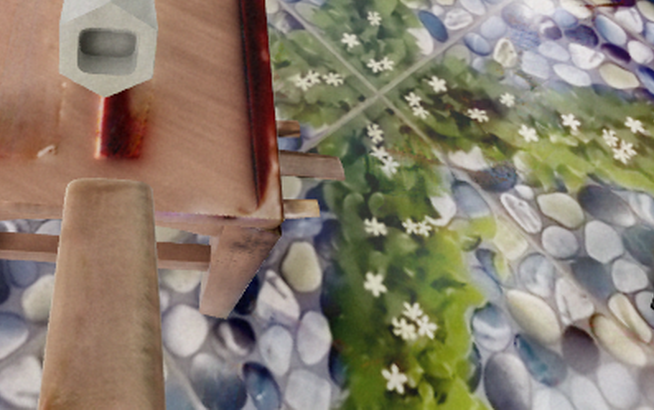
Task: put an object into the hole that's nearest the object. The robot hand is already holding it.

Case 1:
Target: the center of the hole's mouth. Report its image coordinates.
(107, 52)
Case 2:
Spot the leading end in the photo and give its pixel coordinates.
(109, 201)
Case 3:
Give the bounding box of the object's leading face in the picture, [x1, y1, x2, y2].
[69, 174, 150, 226]
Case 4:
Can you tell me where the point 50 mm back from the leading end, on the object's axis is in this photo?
(104, 330)
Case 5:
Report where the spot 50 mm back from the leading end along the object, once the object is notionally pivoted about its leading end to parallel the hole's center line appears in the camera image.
(107, 331)
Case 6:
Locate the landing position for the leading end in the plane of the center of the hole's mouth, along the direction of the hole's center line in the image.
(110, 55)
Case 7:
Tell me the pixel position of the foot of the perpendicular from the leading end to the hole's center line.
(104, 197)
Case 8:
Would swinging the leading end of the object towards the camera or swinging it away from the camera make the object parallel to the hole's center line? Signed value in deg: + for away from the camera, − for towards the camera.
0
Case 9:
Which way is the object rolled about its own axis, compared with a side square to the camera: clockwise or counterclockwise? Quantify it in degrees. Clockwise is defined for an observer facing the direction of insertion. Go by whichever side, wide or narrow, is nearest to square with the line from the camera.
Clockwise, 2 degrees
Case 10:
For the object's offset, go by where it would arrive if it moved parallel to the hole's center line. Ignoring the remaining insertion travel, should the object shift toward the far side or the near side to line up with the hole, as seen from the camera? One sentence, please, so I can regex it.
It should shift toward the near side.
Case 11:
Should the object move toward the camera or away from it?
toward
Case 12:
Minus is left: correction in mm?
-1.7 mm
